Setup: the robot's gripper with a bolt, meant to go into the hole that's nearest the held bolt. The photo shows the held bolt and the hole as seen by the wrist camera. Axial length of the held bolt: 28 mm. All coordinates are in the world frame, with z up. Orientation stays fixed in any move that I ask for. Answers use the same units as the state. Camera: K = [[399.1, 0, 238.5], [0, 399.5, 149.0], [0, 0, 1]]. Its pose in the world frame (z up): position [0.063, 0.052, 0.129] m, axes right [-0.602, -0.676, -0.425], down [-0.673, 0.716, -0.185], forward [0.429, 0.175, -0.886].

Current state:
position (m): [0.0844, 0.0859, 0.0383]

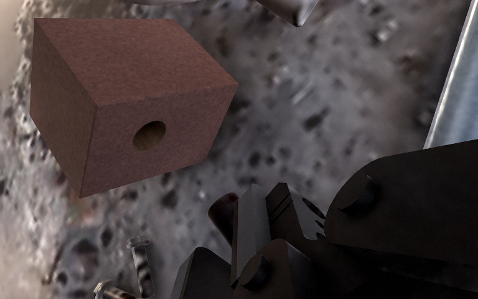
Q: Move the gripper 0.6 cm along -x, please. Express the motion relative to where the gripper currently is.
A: [-0.0060, 0.0000, 0.0000]
